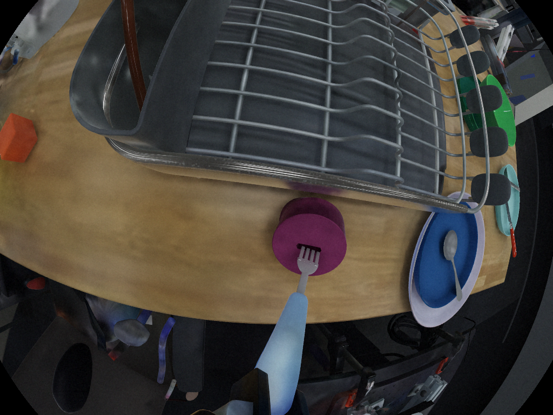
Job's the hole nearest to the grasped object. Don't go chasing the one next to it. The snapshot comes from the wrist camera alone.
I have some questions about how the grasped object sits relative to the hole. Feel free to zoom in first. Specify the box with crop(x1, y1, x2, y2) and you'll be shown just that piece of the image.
crop(270, 230, 370, 330)
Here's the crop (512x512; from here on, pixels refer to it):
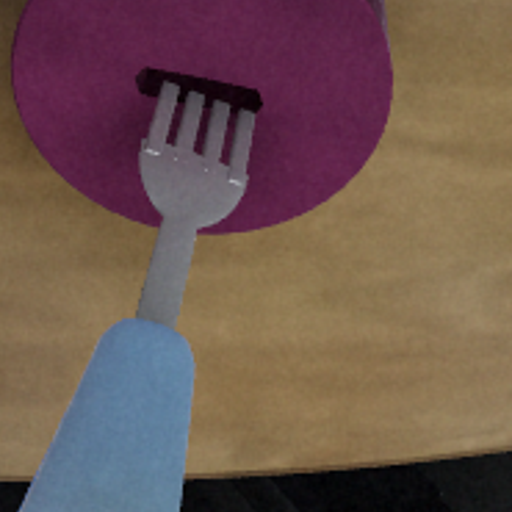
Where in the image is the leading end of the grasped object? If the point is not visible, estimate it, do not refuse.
[209, 98]
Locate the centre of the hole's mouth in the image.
[198, 91]
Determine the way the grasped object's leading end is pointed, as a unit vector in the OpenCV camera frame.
[0.26, -0.44, 0.86]
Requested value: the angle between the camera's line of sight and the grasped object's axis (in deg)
38°
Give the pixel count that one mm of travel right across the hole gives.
5.6
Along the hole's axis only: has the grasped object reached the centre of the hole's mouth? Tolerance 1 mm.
yes
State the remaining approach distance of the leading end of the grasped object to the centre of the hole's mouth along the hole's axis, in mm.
1 mm
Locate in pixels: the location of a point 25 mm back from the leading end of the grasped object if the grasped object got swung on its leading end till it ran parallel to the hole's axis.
[195, 187]
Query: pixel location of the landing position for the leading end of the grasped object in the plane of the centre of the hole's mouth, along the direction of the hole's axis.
[209, 95]
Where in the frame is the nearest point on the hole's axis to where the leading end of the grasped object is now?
[198, 94]
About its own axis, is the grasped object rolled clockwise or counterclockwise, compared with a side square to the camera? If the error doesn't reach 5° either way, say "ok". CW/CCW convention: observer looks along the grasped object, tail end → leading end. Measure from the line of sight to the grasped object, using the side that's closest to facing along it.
clockwise
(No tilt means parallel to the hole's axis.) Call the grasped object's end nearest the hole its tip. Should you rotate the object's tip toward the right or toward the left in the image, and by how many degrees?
Toward the left, 2°
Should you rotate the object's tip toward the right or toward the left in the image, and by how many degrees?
Toward the left, 2°
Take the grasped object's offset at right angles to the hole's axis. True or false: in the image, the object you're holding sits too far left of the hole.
False
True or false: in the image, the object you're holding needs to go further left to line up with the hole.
True
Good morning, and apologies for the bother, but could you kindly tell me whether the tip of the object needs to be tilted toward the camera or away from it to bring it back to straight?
Away
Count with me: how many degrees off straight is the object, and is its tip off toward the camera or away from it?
3 degrees, toward the camera.
